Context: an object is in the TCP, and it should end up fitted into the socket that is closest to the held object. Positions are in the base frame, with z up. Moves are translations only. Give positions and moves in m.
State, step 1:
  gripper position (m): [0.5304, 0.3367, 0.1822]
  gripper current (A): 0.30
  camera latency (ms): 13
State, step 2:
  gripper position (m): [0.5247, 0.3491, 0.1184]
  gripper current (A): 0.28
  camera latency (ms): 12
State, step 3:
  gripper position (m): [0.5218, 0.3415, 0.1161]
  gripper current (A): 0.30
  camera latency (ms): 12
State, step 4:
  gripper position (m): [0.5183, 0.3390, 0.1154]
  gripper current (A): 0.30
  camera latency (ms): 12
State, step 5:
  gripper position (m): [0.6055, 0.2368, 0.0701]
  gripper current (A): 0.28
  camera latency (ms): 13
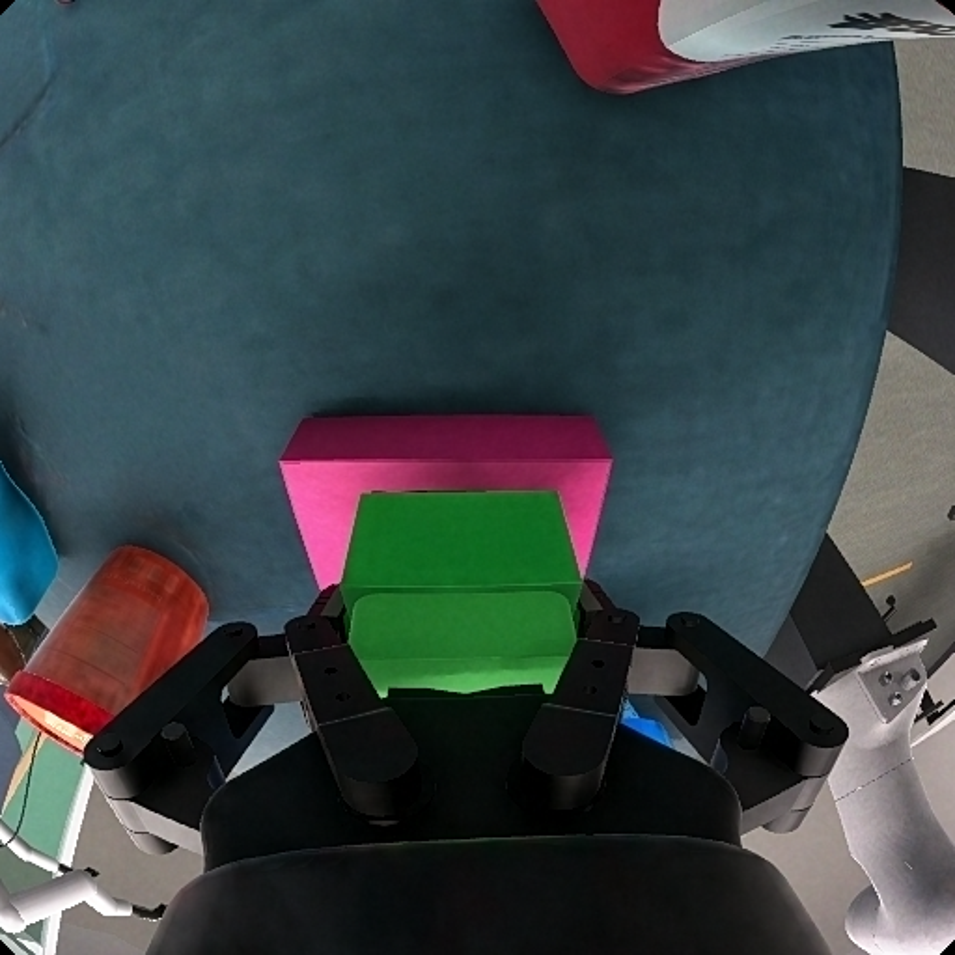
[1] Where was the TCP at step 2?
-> [0.5247, 0.3491, 0.1184]
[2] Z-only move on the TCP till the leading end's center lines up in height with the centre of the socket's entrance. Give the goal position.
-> [0.6055, 0.2368, 0.0461]
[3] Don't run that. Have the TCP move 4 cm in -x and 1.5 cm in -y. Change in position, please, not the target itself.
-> [-0.0400, -0.0150, 0.0000]
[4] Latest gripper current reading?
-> 0.28 A
